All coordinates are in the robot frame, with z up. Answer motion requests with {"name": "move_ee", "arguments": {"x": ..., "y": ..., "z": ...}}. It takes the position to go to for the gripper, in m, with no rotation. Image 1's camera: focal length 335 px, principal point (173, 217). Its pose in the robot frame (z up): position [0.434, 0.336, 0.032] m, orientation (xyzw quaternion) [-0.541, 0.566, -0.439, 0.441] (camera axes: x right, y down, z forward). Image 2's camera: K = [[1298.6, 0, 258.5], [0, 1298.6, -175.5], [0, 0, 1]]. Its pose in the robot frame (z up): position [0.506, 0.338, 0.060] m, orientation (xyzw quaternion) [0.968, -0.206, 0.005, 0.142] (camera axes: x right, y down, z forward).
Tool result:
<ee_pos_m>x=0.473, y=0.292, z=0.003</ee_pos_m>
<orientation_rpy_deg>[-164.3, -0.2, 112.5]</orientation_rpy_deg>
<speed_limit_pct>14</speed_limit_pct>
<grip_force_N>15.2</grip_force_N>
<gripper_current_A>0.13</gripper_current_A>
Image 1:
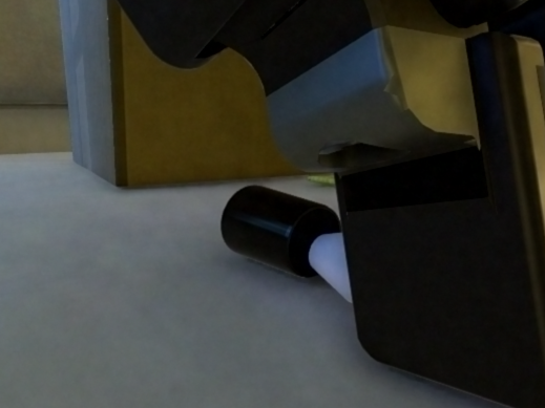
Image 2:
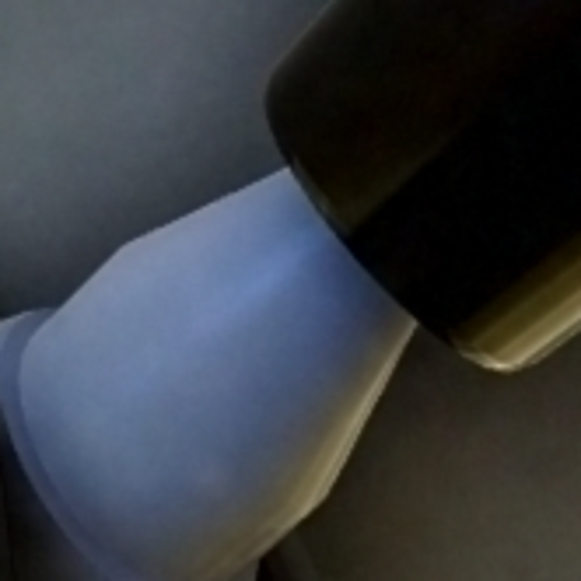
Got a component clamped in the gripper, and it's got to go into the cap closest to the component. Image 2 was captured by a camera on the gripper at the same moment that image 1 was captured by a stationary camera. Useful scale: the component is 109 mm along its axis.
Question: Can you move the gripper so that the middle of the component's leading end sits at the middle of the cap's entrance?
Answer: {"name": "move_ee", "arguments": {"x": 0.474, "y": 0.293, "z": 0.005}}

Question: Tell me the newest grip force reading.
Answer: 15.2 N
